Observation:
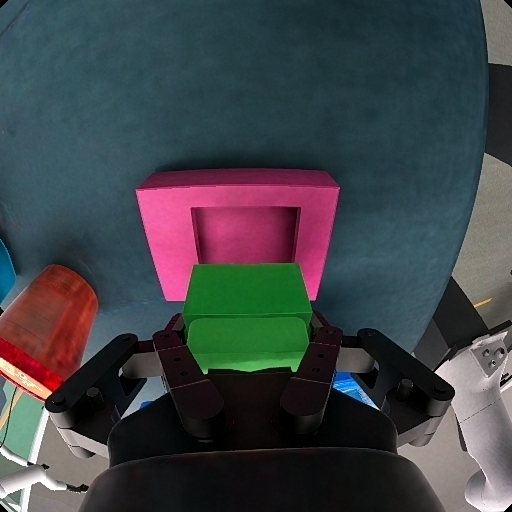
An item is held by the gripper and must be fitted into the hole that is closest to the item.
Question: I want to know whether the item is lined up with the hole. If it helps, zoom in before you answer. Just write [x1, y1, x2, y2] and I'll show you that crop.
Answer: [110, 170, 360, 420]
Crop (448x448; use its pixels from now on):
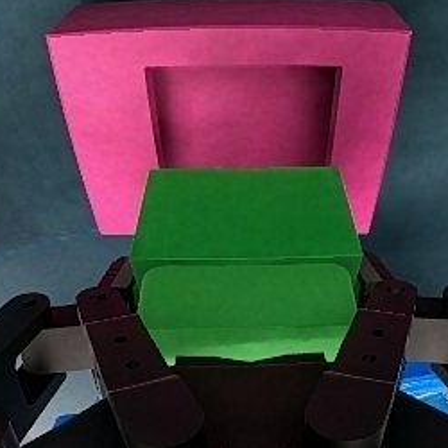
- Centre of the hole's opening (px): (243, 146)
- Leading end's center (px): (245, 233)
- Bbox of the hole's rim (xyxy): [143, 65, 343, 210]
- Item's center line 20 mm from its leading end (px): (246, 276)
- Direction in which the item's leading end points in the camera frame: [-0.04, -0.61, 0.79]
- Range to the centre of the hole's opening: 16.5 cm
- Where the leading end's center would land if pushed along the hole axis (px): (245, 189)

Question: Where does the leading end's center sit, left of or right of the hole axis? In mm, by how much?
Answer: 1 mm right

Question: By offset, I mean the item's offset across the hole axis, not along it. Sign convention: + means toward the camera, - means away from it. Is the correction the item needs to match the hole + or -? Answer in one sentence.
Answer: The correction is +.

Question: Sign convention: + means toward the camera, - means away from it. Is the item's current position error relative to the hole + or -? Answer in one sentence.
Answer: The error is -.

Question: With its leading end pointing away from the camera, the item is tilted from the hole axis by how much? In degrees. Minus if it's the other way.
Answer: 0

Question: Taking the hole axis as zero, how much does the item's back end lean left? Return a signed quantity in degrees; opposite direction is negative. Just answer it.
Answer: -1

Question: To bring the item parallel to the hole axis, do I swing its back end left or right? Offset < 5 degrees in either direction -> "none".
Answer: none
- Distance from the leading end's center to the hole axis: 22 mm
